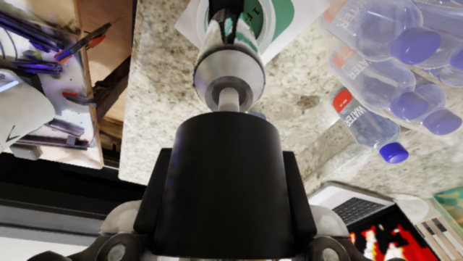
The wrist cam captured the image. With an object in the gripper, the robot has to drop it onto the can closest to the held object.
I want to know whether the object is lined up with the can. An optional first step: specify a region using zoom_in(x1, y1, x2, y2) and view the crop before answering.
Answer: zoom_in(140, 40, 310, 210)
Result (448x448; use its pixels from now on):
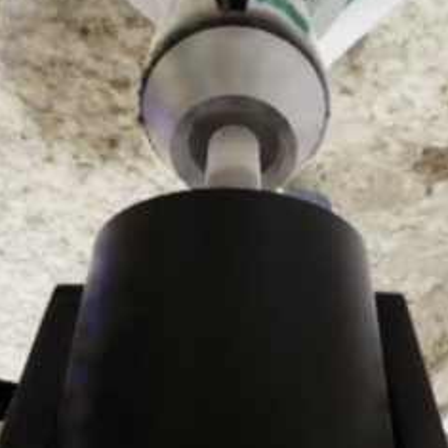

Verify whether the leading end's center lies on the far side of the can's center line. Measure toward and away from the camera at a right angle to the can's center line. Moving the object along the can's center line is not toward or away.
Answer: Yes

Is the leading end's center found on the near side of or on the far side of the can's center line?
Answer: Far side

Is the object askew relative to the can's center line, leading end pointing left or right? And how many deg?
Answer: 1° right

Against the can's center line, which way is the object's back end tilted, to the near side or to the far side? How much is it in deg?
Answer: 16° to the far side

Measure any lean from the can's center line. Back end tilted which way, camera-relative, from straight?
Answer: Away from the camera.
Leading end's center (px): [230, 268]
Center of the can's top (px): [233, 189]
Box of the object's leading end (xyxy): [93, 185, 367, 320]
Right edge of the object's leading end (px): [364, 272]
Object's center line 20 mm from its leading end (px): [227, 372]
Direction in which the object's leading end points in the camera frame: [0.02, -0.85, 0.53]
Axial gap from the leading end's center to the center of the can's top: 19.1 mm
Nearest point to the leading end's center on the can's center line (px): [232, 251]
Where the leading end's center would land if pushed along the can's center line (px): [232, 206]
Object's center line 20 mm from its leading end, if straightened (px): [229, 357]
